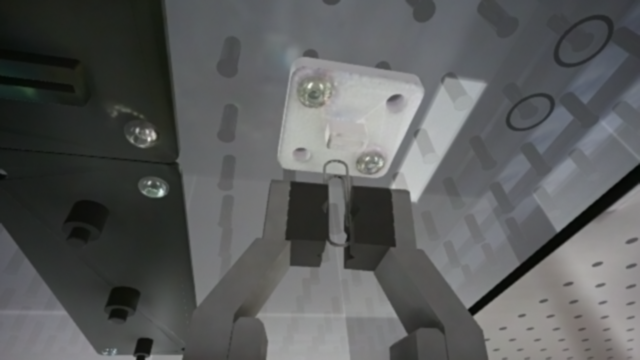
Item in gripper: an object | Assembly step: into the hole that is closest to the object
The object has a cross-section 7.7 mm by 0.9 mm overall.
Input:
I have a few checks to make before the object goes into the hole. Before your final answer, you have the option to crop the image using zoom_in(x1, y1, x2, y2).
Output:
zoom_in(270, 70, 430, 230)
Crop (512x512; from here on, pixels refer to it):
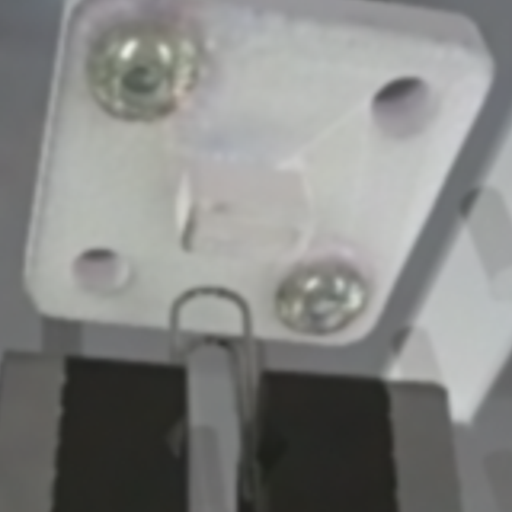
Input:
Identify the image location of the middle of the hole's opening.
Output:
[248, 233]
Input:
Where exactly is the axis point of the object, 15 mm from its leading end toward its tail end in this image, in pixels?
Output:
[212, 390]
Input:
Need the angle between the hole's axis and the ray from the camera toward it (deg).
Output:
41
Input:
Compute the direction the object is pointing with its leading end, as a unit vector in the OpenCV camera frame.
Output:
[0.02, -0.64, 0.77]
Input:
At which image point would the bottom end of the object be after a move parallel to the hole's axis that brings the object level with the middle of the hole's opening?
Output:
[207, 269]
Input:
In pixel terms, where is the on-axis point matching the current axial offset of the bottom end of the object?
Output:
[251, 251]
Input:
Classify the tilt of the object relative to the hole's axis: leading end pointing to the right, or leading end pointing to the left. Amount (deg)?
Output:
4° right
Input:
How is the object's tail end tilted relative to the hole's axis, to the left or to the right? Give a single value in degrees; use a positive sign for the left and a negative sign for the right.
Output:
4
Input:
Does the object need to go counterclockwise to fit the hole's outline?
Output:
No
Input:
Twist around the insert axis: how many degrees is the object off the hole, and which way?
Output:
12°, counterclockwise
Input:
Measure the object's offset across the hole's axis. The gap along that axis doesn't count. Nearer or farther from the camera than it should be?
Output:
farther
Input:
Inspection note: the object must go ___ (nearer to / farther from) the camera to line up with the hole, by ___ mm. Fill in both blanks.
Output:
Nearer to, 3.8 mm
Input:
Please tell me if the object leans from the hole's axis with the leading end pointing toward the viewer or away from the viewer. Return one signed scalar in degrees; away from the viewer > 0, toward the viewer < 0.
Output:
8
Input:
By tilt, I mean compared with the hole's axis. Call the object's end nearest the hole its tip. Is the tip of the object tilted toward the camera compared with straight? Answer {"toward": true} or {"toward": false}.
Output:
{"toward": false}
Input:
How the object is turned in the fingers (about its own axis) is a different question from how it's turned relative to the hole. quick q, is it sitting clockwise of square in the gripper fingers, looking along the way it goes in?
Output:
no
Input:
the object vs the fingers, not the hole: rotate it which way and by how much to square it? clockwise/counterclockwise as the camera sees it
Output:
clockwise, 6°
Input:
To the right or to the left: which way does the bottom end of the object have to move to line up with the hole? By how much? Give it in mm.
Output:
4.5 mm right
